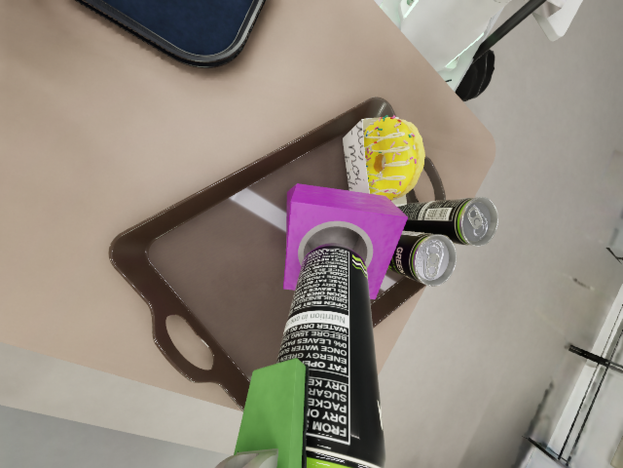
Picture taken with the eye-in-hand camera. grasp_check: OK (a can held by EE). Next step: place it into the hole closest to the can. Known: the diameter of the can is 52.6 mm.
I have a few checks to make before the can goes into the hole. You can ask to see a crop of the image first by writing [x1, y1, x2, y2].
[130, 98, 500, 468]
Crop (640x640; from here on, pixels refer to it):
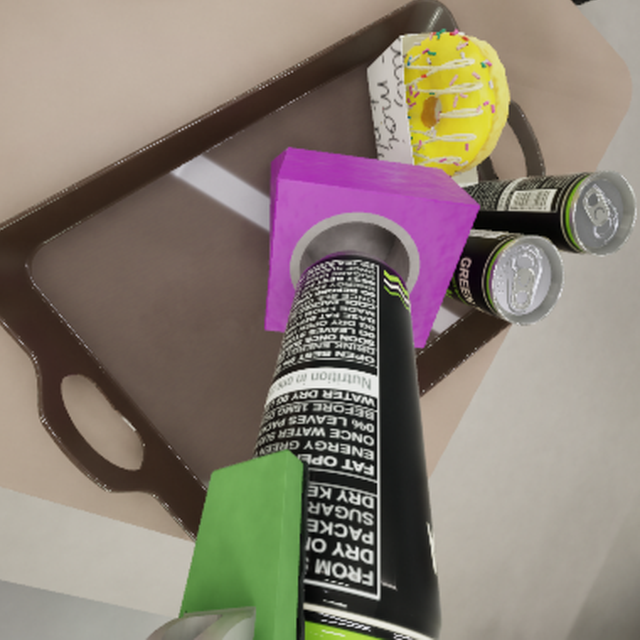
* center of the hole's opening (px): (354, 271)
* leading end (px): (352, 283)
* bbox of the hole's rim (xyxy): [299, 221, 409, 313]
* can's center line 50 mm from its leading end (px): (344, 378)
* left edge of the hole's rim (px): (300, 278)
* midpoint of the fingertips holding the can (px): (323, 497)
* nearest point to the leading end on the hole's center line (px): (355, 278)
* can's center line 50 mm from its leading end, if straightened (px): (363, 366)
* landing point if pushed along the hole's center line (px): (351, 276)

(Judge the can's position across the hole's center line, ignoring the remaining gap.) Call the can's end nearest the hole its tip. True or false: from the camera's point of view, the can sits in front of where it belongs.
False

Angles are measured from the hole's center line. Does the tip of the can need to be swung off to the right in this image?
No.

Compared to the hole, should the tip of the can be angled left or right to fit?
Left.

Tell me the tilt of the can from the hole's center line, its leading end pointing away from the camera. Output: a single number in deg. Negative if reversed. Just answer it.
-7

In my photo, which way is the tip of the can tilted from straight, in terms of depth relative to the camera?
Toward the camera
